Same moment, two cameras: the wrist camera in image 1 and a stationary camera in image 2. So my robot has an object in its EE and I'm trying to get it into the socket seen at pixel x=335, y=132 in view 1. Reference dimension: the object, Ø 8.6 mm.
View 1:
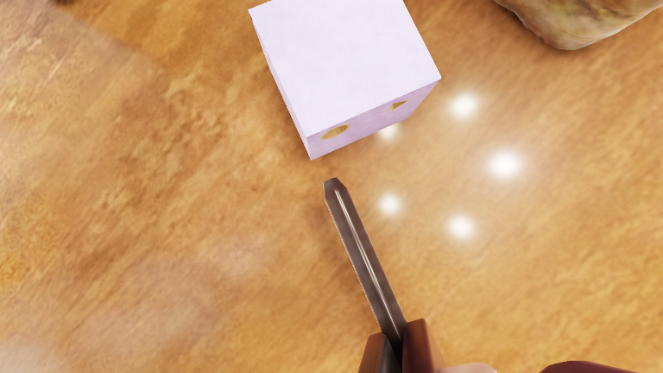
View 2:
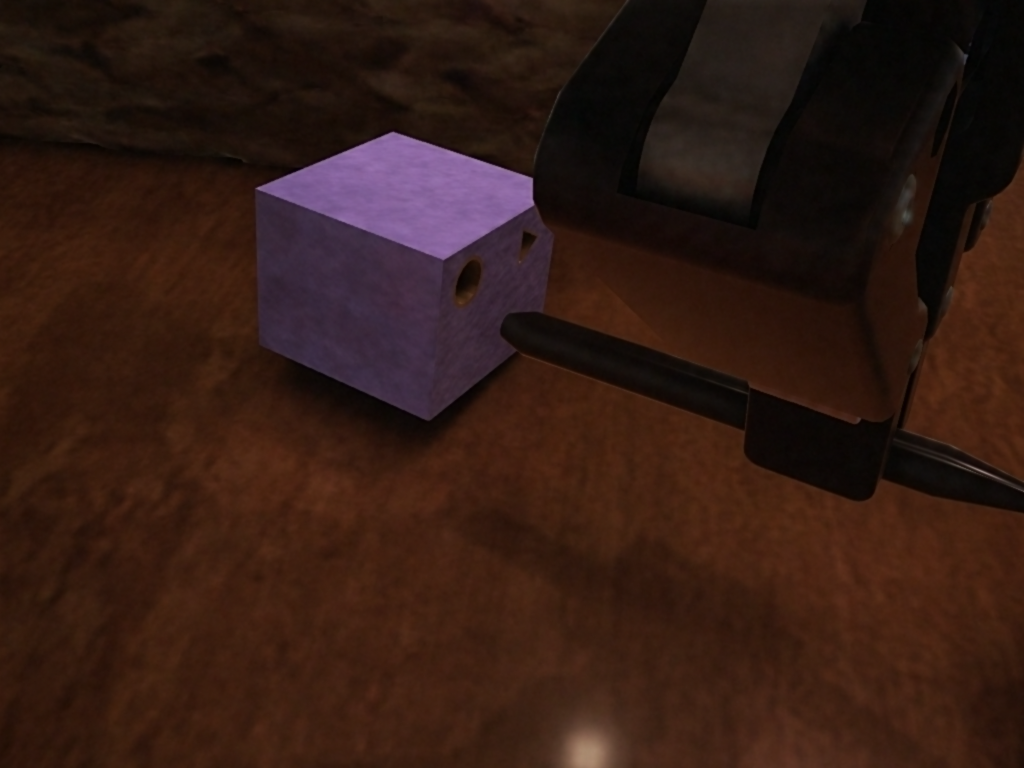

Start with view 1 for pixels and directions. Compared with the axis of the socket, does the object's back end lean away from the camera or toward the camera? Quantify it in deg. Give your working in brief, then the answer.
If it were straight, the object would be seen about 84° from end-on
It's seen about 80° from end-on
Its back end leans 84 - 80 = 4° toward the camera, so its leading end points away from the camera
=> Toward, 4°
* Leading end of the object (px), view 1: (329, 180)
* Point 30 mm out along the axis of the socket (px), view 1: (372, 210)
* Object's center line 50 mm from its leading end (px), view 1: (392, 322)
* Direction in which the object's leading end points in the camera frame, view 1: [-0.40, -0.90, 0.16]
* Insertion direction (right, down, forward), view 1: [-0.41, -0.91, 0.08]
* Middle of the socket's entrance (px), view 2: (468, 281)
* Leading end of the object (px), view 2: (507, 325)
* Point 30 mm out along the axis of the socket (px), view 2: (599, 332)
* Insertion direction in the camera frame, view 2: [-0.86, -0.36, 0.37]
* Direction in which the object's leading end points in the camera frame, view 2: [-0.85, -0.31, 0.42]
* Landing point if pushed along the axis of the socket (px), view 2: (444, 300)
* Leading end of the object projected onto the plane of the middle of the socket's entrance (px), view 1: (312, 142)
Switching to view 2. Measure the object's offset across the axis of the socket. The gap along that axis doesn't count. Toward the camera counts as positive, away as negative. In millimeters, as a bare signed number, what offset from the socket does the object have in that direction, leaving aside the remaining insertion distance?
7.0
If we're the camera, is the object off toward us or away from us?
toward us
